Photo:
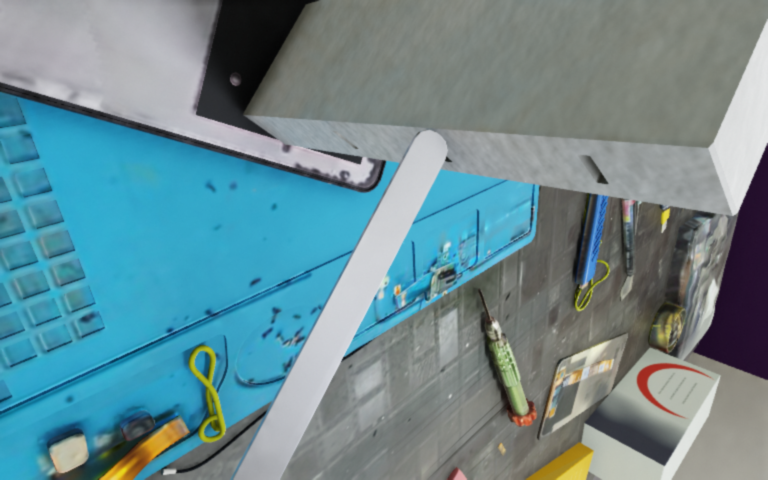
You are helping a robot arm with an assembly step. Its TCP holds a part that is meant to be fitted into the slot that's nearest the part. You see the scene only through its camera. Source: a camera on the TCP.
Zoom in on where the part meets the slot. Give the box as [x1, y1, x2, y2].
[220, 0, 490, 270]
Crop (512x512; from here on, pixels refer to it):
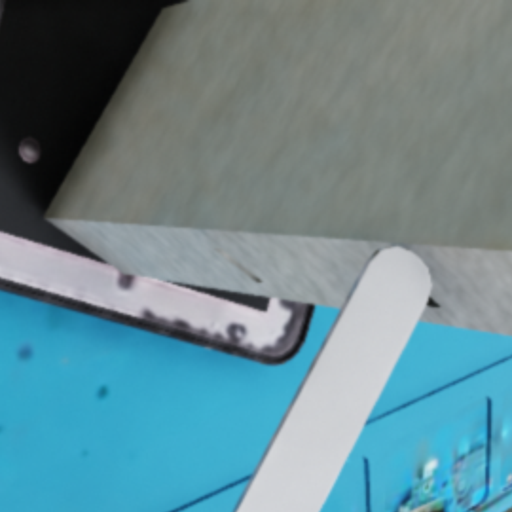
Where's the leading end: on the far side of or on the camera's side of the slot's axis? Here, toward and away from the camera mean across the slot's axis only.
Camera's side
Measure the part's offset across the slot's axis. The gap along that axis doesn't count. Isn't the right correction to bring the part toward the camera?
No
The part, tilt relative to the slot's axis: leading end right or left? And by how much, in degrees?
0°
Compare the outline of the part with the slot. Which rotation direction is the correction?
Clockwise
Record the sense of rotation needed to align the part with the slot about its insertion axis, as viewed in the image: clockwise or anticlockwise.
clockwise
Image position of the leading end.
(412, 253)
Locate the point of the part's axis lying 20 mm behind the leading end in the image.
(307, 452)
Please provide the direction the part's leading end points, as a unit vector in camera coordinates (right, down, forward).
[0.46, -0.88, 0.10]
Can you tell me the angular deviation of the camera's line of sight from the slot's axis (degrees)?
71°
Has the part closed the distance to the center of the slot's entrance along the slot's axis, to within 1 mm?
Yes
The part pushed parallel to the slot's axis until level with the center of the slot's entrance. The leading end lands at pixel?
(414, 249)
